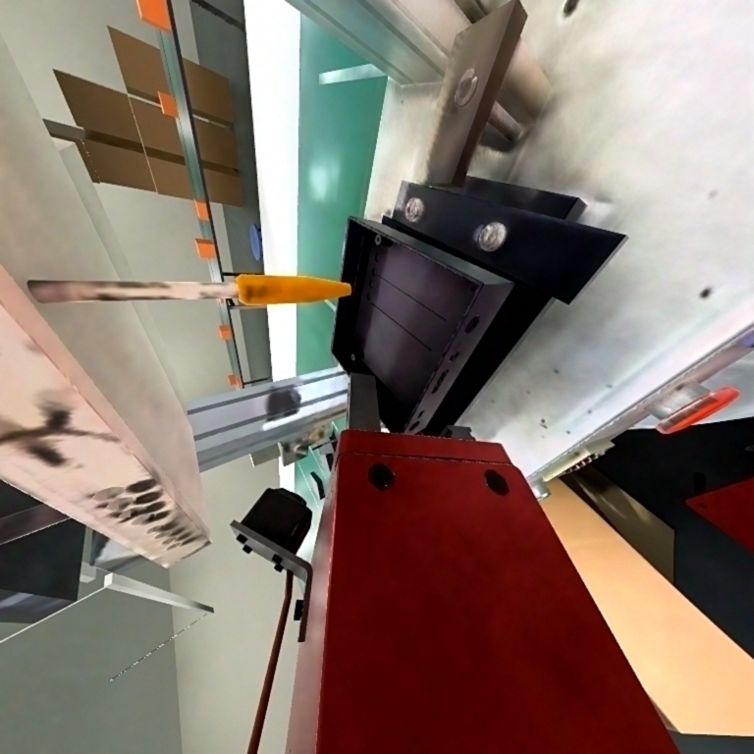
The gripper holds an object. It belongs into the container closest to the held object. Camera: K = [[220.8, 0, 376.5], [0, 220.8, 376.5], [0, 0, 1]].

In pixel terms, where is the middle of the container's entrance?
x=418, y=324
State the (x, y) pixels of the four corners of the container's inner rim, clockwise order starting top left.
x=397, y=225, x=526, y=282, x=438, y=415, x=367, y=343
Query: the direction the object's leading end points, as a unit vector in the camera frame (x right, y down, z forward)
[0.78, -0.24, 0.58]
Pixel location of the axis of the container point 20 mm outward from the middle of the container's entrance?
x=400, y=326
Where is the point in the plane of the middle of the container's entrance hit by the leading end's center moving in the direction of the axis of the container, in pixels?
x=424, y=324
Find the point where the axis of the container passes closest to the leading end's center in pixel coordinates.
x=395, y=327
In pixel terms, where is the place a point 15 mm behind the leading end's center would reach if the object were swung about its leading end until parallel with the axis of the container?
x=385, y=330
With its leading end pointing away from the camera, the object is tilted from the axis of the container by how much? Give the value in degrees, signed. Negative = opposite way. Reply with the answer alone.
1
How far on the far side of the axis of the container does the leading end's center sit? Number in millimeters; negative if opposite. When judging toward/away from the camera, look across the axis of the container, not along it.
-6.6
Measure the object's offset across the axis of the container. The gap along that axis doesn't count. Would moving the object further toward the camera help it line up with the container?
No
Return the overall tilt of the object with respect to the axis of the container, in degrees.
1
